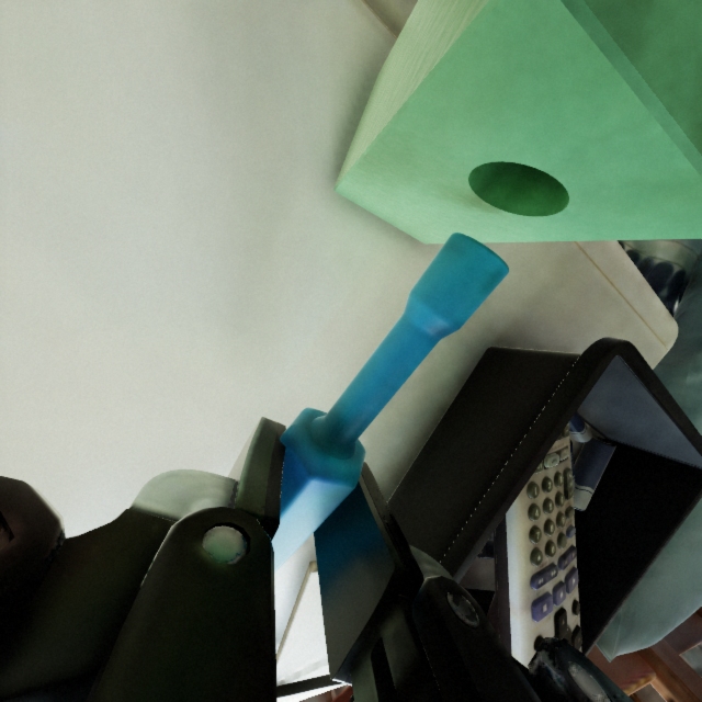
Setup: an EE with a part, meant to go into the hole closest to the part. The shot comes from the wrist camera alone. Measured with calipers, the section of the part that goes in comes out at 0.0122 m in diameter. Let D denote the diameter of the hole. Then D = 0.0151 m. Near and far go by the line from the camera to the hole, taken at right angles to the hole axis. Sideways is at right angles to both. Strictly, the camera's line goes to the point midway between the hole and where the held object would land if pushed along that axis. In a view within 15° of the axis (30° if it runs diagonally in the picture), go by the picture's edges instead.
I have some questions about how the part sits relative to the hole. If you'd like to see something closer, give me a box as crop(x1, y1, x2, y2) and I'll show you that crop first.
crop(250, 120, 650, 520)
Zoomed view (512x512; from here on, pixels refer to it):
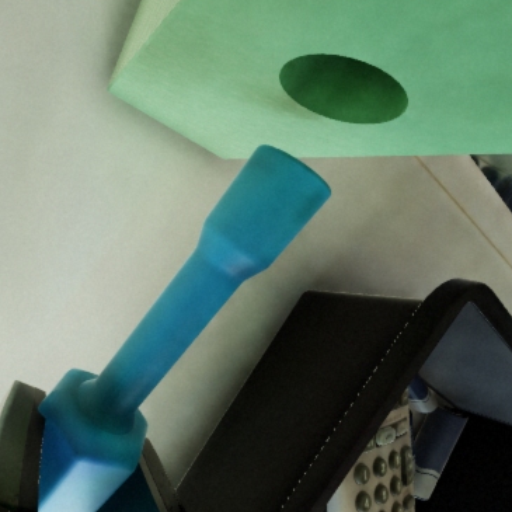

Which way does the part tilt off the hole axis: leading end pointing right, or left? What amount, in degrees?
right, 11°

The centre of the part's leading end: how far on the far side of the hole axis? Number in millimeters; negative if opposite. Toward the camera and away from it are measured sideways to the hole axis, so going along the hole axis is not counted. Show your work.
Leading end at (295, 168), hole at (338, 92)
Gap along the axis ≈ 8.5 mm
Pushed straight in, it lands at (329, 107)
Its miss has a component of 16.7 px to the far side
Scale that way ≈ 3.84 px/mm
Offset = 16.7 / 3.84 = 4.3 mm
=> 4.3

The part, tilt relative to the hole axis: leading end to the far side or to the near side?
near side
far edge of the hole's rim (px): (325, 116)
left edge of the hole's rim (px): (279, 73)
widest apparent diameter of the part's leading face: 89 px
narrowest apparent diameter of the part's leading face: 19 px
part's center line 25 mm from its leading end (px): (187, 303)
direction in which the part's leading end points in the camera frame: [0.55, -0.76, -0.33]
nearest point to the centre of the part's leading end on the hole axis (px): (300, 160)
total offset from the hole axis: 4.3 mm
